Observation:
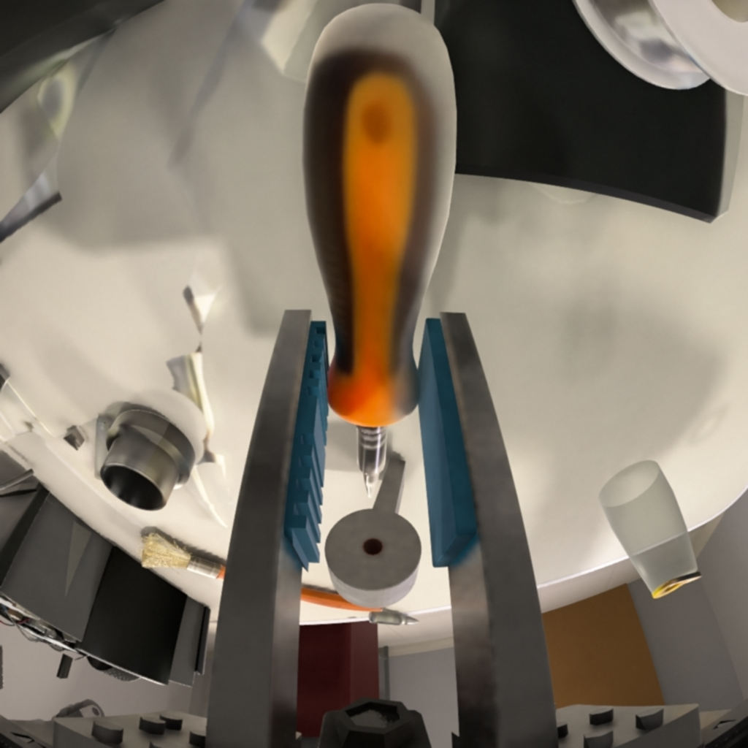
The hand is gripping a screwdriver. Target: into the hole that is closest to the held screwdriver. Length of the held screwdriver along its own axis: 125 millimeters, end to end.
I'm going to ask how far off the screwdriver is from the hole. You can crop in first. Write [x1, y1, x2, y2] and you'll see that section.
[280, 410, 440, 570]
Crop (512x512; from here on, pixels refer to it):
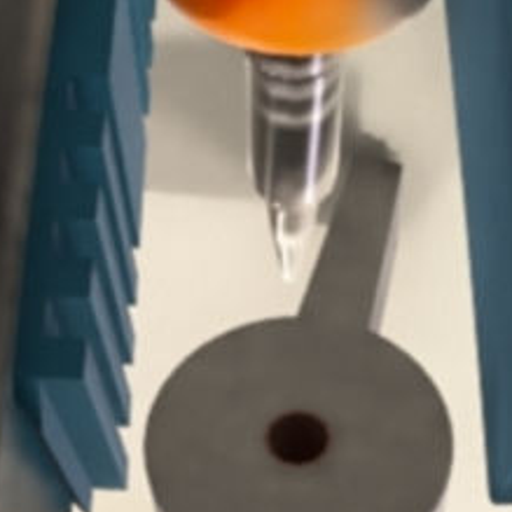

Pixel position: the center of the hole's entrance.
(298, 438)

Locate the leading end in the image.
(290, 274)

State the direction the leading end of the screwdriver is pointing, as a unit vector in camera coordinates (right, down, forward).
[-0.02, 0.77, 0.64]

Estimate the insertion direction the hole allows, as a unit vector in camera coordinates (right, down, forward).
[0.01, 0.81, 0.59]

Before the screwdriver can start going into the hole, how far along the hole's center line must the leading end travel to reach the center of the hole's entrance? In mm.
35.0 mm

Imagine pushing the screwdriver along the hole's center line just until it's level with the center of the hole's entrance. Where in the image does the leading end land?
(295, 439)

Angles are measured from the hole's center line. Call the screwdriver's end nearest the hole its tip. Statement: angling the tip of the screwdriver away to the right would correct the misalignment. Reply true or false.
true

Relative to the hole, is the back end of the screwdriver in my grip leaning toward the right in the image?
Yes

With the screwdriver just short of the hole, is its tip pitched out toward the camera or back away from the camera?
Back away from the camera

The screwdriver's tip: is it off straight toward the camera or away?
Away, by 4°.
